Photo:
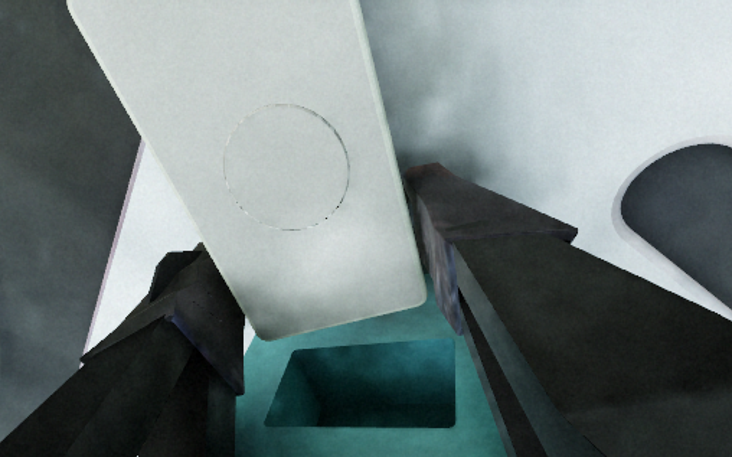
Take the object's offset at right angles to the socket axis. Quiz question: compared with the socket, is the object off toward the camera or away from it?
Away from it
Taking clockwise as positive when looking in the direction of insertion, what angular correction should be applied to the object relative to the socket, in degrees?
11°
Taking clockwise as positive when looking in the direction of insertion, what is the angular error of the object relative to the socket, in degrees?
-11°
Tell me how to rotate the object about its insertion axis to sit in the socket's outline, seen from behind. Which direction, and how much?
Clockwise, 11 degrees
